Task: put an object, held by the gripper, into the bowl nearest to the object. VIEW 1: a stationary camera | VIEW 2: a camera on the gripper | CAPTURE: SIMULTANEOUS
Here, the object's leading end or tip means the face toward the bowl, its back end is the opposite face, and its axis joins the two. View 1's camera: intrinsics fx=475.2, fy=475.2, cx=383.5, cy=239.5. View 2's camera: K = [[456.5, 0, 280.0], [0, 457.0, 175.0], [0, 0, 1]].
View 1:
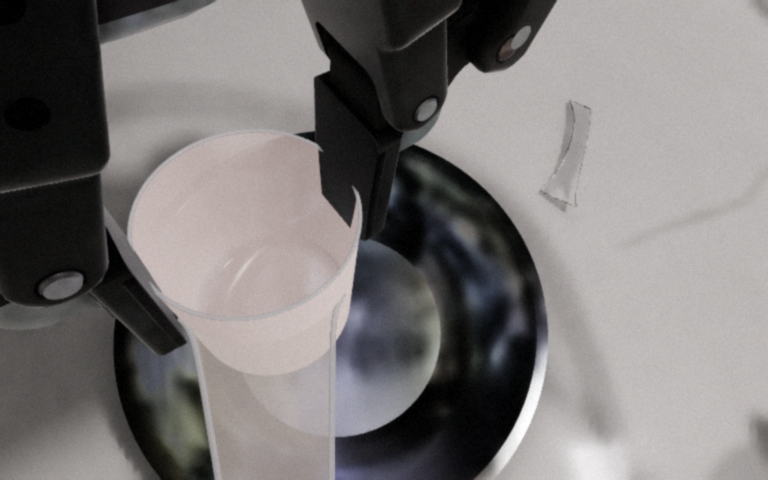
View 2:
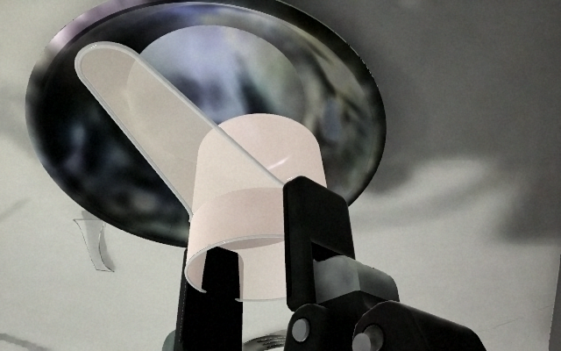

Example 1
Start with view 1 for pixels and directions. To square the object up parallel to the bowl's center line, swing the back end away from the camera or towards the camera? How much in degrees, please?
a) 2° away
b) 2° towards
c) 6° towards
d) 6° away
c

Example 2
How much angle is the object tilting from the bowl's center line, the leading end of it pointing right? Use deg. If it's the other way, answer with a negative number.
-2

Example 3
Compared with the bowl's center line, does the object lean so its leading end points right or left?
left
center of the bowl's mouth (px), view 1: (338, 304)
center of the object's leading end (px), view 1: (275, 303)
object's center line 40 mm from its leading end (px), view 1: (254, 232)
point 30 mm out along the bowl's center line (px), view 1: (337, 271)
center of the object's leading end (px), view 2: (259, 151)
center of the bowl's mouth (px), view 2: (212, 154)
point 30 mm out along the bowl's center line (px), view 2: (207, 217)
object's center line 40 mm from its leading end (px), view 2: (263, 249)
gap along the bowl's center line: 0.4 cm
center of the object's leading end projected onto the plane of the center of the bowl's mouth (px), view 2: (259, 143)
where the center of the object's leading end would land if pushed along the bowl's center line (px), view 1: (277, 307)
